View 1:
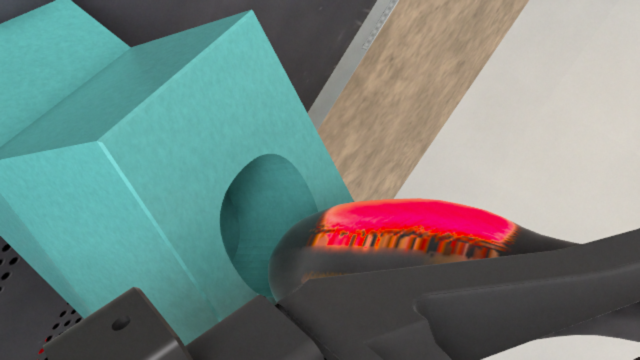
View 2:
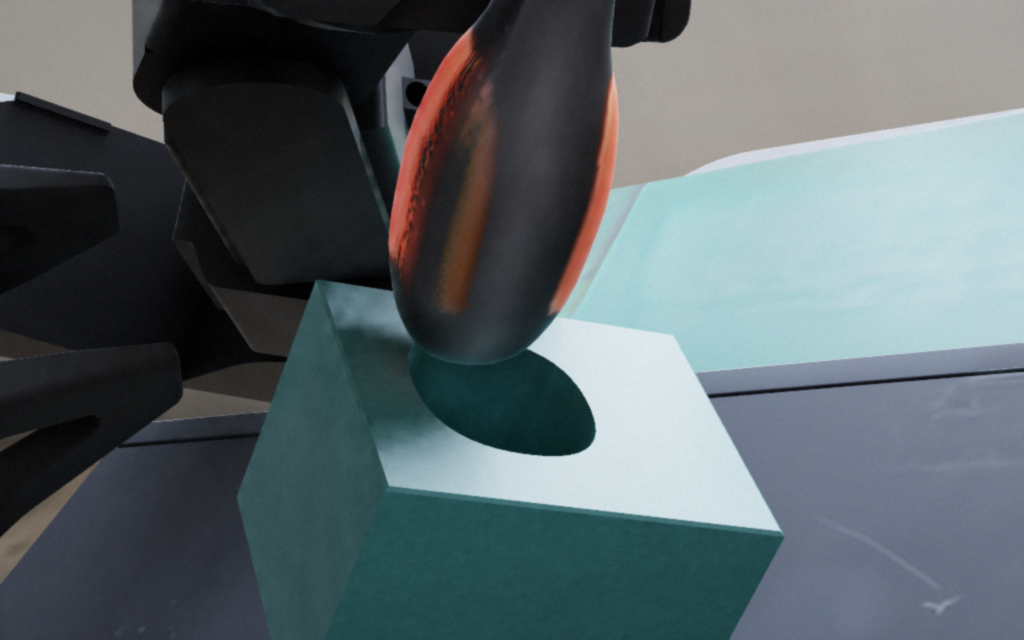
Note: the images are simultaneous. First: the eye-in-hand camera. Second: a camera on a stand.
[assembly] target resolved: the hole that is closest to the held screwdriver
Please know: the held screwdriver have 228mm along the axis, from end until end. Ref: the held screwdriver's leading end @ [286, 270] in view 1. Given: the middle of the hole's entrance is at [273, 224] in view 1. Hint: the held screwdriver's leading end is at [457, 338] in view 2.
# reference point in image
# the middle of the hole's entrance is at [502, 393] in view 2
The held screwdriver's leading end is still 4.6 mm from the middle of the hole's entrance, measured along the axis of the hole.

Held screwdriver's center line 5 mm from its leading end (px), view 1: [304, 271]
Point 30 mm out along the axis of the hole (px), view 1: [375, 218]
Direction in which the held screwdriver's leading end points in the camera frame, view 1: [-0.83, 0.01, 0.55]
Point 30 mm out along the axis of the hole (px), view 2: [567, 242]
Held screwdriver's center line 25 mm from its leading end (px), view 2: [492, 214]
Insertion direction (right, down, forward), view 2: [-0.34, 0.80, 0.49]
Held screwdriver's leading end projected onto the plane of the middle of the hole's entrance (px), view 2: [448, 360]
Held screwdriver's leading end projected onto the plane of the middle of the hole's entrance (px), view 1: [272, 270]
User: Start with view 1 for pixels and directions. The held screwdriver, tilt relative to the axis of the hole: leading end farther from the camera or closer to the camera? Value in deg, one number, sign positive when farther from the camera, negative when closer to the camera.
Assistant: -7
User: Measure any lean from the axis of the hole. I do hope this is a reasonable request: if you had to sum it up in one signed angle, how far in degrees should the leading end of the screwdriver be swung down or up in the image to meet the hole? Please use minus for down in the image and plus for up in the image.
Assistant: -4°
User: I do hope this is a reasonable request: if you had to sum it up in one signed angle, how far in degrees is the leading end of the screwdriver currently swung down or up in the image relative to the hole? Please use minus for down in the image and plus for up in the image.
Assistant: +4°
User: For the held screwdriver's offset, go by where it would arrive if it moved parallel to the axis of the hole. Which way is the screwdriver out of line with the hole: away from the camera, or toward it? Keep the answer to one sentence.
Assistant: It is out of line toward the camera.
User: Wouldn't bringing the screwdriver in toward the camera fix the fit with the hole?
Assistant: No
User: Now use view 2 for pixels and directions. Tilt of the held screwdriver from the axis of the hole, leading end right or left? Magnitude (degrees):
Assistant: 5° right
